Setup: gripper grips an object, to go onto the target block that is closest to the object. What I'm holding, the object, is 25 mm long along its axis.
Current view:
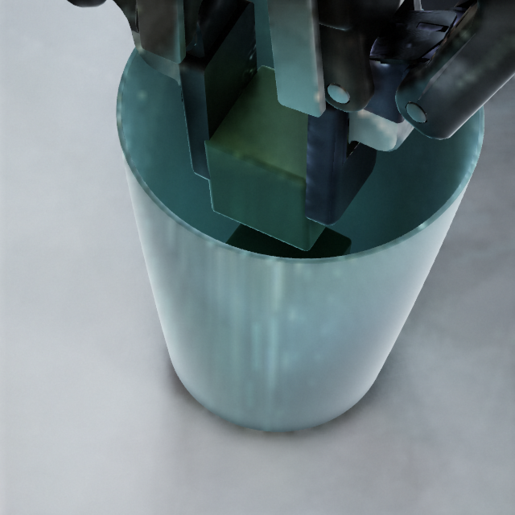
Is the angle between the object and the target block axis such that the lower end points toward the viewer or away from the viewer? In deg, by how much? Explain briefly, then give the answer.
If it were straight, the object would be seen about 39° from end-on
It's seen about 38° from end-on
Its top leans 39 - 38 = 1° toward the viewer, so its lower end points away from the viewer
Answer: away, 1 degree
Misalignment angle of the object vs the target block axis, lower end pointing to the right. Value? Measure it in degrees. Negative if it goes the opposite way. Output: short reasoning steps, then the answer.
Lower end at [286, 193]
20 mm back along its center line: [283, 136]
If it were straight, that would be at [292, 136]
The difference has a component of 8.8 px to the left
At about 4.59 px/mm, that's 8.8 / 4.59 = 1.9 mm
Its top leans asin(1.9 / 20) = 5° that way, so its lower end points to the right
Answer: 5
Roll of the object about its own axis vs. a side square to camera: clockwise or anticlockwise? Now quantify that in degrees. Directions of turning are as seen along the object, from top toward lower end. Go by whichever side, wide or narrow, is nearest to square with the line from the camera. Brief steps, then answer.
Across its lower end, its midline runs from [238, 173] to [335, 214]
Square to the camera, that would run from [231, 196] to [342, 190]
So it's rolled about 32° clockwise
Answer: clockwise, 32 degrees
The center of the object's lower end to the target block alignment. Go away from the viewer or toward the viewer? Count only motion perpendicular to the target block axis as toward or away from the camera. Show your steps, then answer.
Lower end at [286, 193], target block at [280, 251]
Gap along the axis ≈ 17.4 mm
Pushed straight on, it lands at [282, 239]
Its miss has a component of 11.5 px away from the viewer
Scale that way ≈ 3.4 px/mm
Offset = 11.5 / 3.4 = 3.4 mm
Answer: toward
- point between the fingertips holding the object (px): [287, 167]
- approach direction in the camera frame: [-0.05, 0.59, 0.80]
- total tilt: 6 degrees
